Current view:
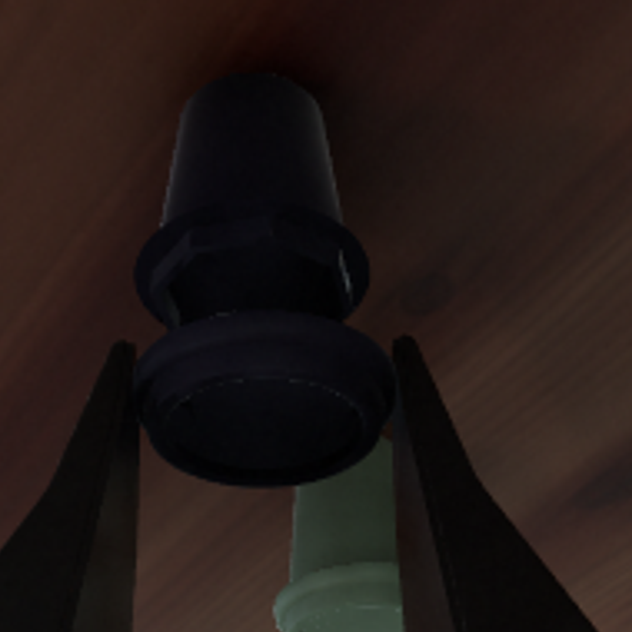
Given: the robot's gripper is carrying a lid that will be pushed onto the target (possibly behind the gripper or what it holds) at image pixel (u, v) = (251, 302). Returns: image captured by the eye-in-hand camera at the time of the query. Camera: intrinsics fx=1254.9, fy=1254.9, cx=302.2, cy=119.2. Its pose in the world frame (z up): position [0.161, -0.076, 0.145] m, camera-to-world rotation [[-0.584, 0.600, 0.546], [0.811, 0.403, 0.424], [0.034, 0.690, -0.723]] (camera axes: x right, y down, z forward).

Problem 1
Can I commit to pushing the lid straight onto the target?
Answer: No. Swing the lid's back end 3° toward the viewer, pivoting on its leading end. Move the lid 1.7 mm to the left and 5.1 mm away from the viewer. Then slide it straight on.
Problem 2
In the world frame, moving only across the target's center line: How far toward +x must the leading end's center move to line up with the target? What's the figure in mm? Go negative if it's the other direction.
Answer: 5.2
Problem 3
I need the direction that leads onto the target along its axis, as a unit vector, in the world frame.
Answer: [0.00, 0.00, -1.00]
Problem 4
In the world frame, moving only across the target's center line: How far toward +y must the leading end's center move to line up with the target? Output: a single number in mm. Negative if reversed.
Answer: 1.5
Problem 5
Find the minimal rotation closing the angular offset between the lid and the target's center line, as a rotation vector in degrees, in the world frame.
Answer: [1, -3, 0]
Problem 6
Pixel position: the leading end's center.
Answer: [264, 386]
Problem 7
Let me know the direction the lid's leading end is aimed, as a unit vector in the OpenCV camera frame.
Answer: [-0.02, -0.73, 0.69]
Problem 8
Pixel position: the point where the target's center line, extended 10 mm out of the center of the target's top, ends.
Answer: [252, 358]
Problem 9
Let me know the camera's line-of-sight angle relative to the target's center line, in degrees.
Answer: 52°
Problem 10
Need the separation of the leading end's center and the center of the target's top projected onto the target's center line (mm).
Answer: 18.3 mm
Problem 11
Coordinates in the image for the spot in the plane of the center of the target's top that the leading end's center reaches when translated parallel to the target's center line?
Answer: [263, 280]
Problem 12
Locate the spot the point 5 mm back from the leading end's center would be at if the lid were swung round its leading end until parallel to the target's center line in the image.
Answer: [265, 418]
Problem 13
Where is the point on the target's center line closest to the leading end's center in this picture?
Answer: [252, 407]
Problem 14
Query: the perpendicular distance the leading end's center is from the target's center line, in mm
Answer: 5.4 mm
